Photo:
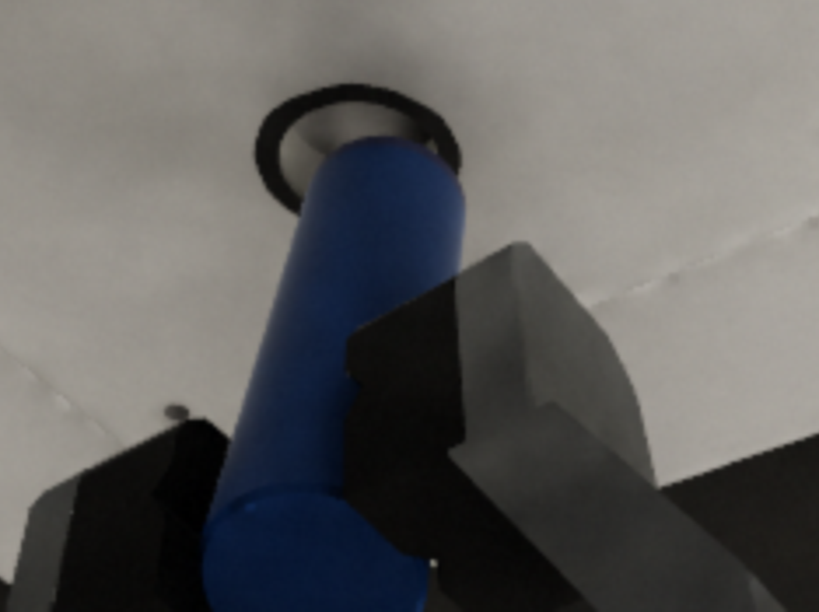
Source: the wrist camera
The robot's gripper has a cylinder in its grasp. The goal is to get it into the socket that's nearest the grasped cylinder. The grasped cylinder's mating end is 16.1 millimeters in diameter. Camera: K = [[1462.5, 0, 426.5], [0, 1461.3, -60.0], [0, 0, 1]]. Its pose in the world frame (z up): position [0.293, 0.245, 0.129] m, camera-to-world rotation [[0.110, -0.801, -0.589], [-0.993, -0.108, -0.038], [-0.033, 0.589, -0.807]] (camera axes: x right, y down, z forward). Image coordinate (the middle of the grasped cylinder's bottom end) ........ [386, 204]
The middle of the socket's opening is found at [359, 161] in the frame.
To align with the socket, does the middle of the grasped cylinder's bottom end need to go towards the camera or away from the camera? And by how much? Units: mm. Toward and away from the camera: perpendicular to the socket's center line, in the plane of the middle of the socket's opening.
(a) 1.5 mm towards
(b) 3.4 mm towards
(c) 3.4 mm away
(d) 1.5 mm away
c
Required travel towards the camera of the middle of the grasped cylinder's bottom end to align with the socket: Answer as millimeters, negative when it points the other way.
-3.4
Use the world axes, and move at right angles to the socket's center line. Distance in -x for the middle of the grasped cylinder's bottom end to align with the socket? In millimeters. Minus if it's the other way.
3.5
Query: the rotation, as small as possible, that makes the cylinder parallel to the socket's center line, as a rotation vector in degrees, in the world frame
[5, -16, 0]
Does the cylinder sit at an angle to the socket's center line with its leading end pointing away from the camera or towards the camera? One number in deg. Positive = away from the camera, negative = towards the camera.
16
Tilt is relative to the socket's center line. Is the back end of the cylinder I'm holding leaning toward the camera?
Yes.
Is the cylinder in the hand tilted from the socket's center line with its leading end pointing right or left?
right
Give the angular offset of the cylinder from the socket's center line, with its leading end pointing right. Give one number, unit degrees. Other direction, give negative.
4
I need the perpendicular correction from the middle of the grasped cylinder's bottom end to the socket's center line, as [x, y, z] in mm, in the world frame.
[-3.5, 3.1, 0.0]
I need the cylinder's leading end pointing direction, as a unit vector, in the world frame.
[-0.27, -0.08, -0.96]
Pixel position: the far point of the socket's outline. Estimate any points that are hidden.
[354, 217]
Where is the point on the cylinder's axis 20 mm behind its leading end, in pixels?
[361, 320]
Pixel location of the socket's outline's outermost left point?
[278, 155]
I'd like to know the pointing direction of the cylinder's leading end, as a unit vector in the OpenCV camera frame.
[0.08, -0.34, 0.94]
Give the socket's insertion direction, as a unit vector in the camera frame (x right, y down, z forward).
[0.03, -0.59, 0.81]
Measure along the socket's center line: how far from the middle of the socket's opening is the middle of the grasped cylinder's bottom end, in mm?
9.1 mm
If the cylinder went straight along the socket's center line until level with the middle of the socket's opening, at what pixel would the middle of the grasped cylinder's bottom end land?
[391, 141]
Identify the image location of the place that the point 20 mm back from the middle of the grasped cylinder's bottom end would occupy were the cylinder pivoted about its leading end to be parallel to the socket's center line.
[374, 369]
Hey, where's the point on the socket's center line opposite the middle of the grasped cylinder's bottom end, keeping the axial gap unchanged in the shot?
[352, 225]
